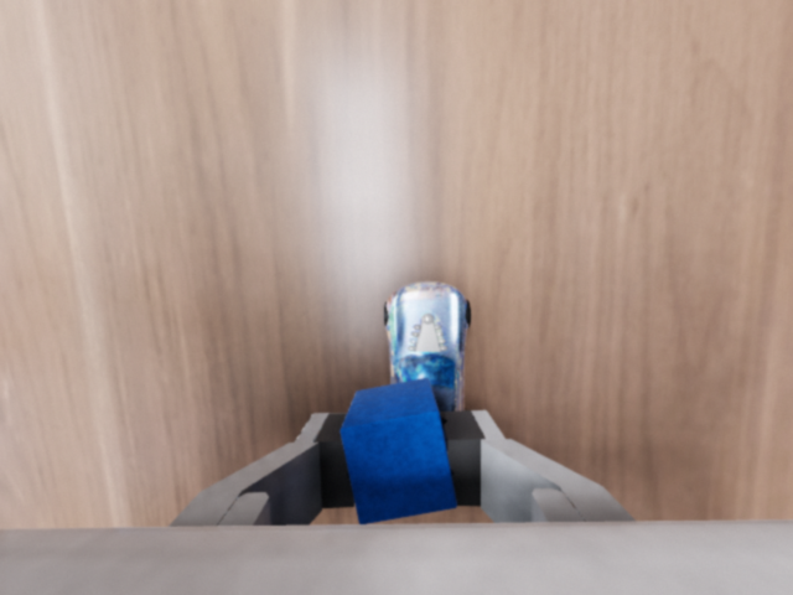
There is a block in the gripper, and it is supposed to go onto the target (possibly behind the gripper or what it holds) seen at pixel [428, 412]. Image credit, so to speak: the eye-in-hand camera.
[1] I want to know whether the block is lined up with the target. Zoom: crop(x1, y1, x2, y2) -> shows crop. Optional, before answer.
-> crop(320, 330, 480, 490)
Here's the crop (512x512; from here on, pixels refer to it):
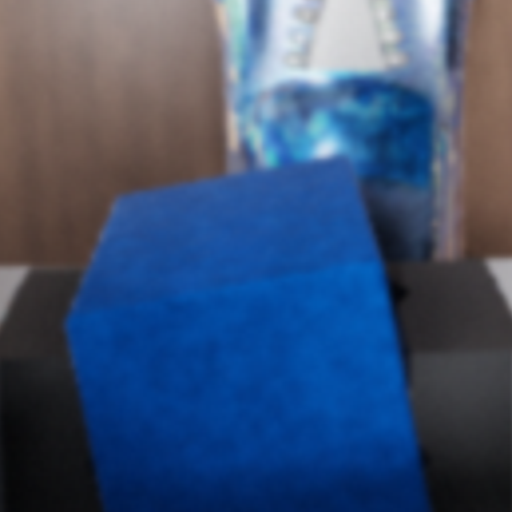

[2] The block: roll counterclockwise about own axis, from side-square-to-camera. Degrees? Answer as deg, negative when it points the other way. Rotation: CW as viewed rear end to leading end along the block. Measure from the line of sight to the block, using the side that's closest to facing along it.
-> 11

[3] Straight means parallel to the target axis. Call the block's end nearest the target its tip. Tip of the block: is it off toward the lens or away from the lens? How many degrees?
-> Away from the lens, 4°

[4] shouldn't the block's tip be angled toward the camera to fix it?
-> yes

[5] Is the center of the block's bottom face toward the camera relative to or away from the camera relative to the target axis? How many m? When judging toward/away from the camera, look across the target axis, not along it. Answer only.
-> 0.0016 m toward

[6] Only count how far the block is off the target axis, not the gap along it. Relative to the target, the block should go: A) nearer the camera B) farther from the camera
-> B

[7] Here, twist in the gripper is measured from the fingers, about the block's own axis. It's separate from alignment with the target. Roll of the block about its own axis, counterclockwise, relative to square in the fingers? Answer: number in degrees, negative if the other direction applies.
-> 10
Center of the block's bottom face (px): (254, 286)
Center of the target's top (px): (349, 264)
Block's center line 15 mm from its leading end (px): (253, 371)
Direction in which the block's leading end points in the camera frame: [0.01, -0.04, 1.00]
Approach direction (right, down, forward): [0.07, -0.11, 0.99]

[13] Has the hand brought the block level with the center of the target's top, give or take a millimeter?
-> No
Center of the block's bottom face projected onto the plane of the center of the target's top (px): (258, 248)
